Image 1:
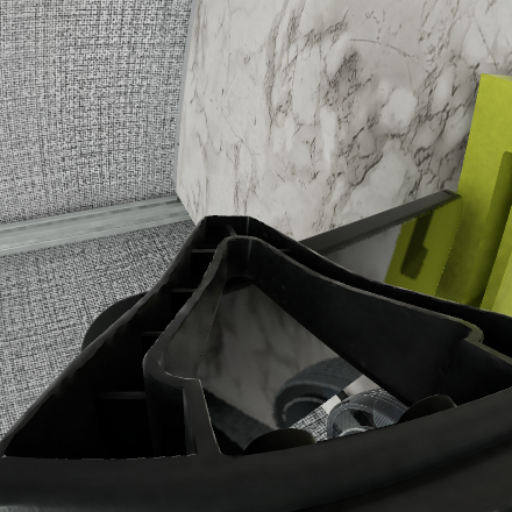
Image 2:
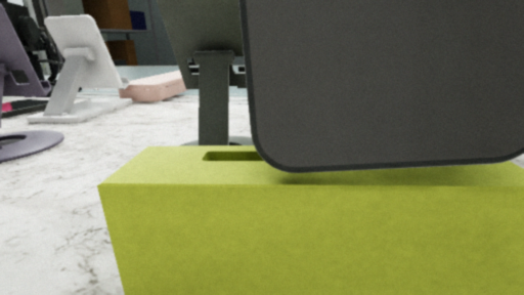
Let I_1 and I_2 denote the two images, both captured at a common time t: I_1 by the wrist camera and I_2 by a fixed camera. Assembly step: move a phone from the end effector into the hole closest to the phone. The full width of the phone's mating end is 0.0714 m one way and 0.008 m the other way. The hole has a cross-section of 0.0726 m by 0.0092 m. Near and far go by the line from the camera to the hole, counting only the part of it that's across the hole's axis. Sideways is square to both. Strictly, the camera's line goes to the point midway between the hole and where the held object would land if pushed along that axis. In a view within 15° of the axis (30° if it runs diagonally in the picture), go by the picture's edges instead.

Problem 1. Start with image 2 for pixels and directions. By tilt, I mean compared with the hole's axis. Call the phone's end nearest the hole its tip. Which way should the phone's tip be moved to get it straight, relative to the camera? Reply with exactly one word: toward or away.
away
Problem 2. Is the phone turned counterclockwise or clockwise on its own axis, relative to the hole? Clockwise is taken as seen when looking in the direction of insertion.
Clockwise
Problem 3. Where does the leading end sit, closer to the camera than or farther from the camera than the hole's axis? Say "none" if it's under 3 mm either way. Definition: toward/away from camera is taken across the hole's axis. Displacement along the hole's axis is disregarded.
Closer
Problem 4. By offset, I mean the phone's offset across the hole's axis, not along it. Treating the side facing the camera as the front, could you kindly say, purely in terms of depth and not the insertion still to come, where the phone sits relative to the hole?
In front of it
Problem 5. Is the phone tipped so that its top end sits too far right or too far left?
left
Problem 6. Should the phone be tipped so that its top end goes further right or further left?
right
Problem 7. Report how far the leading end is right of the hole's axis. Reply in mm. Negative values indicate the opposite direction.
22.7
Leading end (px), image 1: [438, 261]
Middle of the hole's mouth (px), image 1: [491, 239]
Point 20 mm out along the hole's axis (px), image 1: [462, 252]
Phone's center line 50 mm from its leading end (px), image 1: [371, 303]
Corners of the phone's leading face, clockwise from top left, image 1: [450, 197], [466, 204], [426, 318], [412, 310]
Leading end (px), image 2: [386, 166]
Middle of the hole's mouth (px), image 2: [308, 155]
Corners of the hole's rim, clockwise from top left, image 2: [207, 151], [413, 150], [425, 161], [200, 160]
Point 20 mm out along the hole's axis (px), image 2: [310, 97]
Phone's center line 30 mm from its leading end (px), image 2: [385, 50]
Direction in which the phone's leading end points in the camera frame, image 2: [0.08, 0.98, 0.17]
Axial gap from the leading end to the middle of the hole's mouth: 4.5 mm
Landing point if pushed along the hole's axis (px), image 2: [384, 181]
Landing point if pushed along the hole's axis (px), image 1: [444, 259]
